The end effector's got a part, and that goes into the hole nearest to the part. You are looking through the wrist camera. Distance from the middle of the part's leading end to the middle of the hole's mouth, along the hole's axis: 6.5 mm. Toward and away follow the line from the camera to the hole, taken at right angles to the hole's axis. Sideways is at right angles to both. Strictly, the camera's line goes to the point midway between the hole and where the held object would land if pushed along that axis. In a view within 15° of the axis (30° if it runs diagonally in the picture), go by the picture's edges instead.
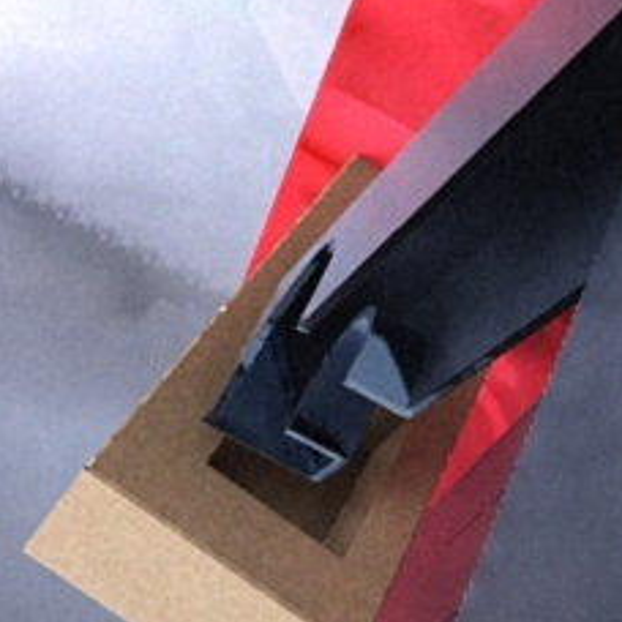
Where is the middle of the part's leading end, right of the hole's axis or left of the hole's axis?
Left
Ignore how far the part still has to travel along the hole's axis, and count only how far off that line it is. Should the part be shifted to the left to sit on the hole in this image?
No
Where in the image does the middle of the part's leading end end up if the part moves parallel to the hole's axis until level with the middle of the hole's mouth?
(283, 394)
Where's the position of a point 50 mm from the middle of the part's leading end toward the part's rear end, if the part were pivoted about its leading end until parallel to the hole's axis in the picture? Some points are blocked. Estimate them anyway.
(443, 216)
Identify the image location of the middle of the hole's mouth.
(325, 430)
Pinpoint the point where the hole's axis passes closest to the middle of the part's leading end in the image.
(342, 413)
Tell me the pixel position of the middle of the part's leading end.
(299, 376)
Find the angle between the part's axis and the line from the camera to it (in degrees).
28°
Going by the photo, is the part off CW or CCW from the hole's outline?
It's off 8° CCW.
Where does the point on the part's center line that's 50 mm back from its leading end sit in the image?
(429, 260)
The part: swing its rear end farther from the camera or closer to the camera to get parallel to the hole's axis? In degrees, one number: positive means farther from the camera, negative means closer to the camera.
9
